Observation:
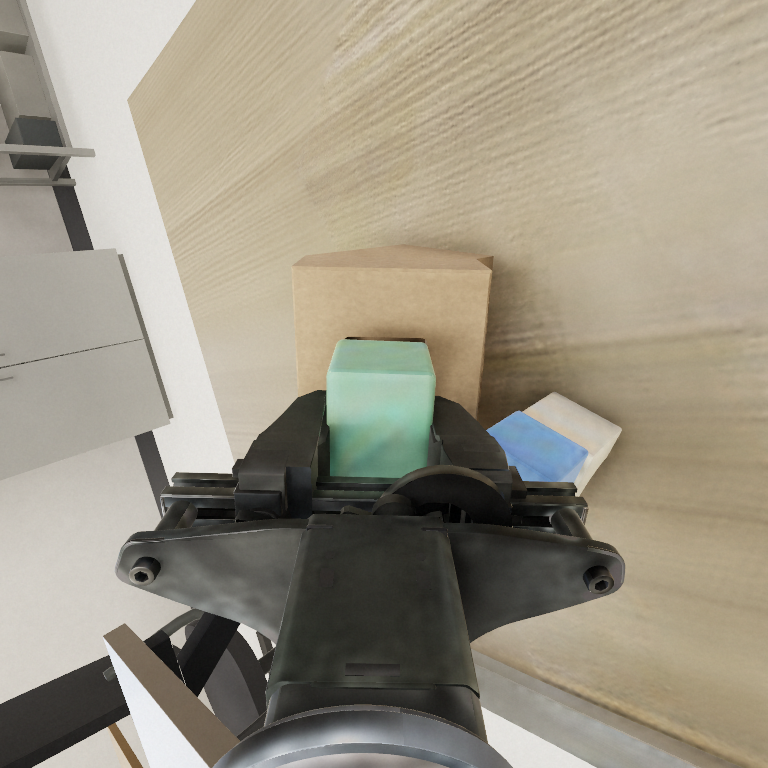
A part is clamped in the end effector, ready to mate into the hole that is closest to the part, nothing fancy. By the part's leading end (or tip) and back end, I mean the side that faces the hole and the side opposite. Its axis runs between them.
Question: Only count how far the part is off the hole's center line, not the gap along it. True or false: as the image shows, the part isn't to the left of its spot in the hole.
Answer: False

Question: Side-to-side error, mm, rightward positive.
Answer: -2 mm

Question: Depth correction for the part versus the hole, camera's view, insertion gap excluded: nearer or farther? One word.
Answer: farther

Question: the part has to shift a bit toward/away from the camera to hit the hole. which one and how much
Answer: away, 4 mm

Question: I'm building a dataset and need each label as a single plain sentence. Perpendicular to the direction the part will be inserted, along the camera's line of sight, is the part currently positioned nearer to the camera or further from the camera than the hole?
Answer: It is positioned nearer to the camera.
